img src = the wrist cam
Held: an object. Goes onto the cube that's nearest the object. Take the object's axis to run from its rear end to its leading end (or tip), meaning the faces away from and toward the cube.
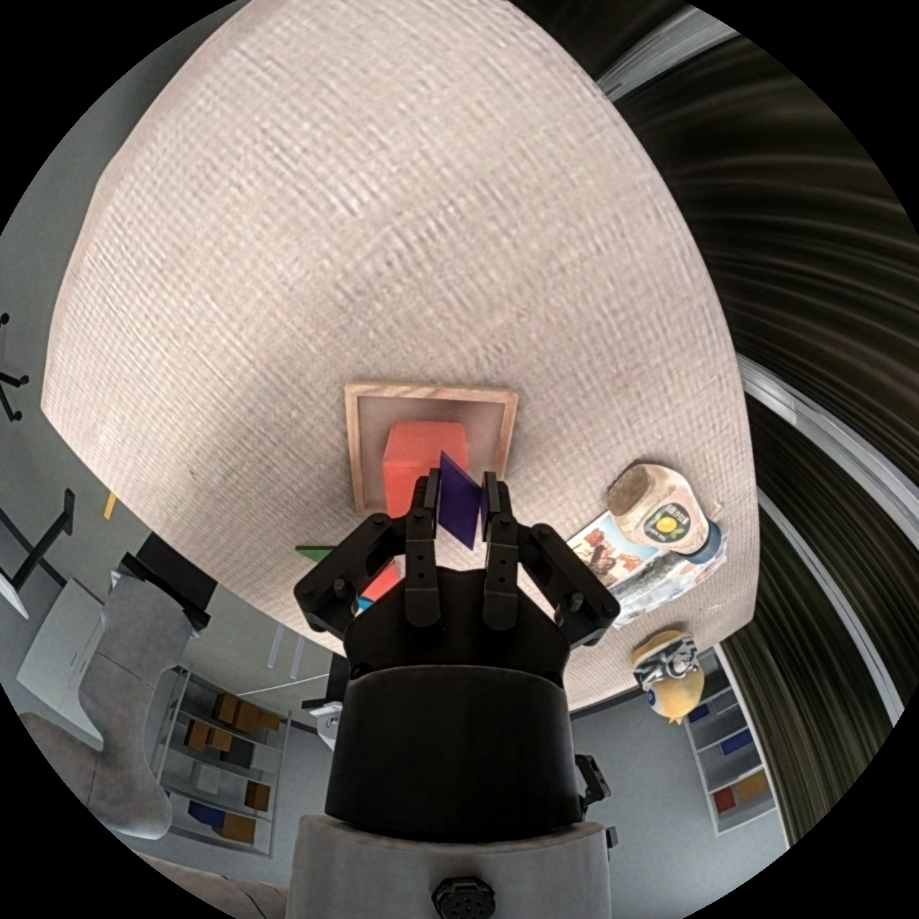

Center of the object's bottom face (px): (458, 502)
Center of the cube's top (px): (425, 496)
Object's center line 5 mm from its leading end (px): (458, 508)
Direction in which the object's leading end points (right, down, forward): [0.01, -0.55, 0.83]
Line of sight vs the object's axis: 40.6 degrees
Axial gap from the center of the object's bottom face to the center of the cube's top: 11 mm
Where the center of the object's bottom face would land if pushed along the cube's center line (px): (457, 491)

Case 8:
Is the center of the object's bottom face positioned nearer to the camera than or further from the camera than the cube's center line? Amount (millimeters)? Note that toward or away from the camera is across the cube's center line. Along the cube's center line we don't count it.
Nearer, 4 mm

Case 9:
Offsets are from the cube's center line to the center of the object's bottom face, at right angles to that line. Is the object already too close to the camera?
Yes
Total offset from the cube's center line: 21 mm
